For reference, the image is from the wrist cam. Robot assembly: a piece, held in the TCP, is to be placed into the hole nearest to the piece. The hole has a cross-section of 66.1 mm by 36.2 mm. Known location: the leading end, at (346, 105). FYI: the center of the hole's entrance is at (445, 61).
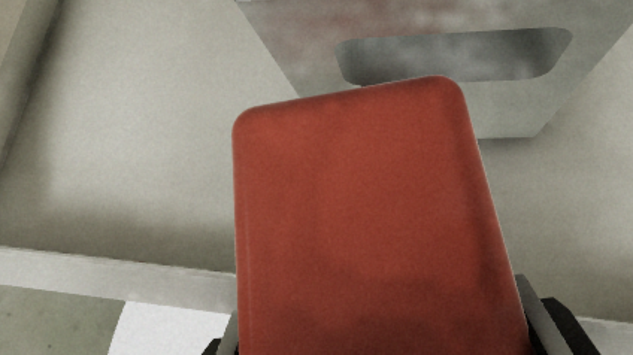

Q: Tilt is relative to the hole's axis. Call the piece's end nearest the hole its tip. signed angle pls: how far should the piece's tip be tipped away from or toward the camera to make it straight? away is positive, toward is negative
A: -3°
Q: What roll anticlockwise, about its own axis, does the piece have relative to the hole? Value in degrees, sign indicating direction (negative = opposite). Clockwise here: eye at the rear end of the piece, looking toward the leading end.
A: -1
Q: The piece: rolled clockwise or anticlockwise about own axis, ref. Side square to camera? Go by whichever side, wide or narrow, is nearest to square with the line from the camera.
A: anticlockwise
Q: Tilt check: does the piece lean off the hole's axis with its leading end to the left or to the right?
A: left
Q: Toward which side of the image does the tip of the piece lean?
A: Left
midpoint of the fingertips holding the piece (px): (380, 302)
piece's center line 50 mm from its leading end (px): (373, 284)
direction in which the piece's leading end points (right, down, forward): [-0.12, -0.90, 0.43]
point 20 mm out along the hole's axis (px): (450, 123)
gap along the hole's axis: 14 mm
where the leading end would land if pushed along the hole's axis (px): (347, 62)
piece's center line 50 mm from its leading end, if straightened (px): (344, 286)
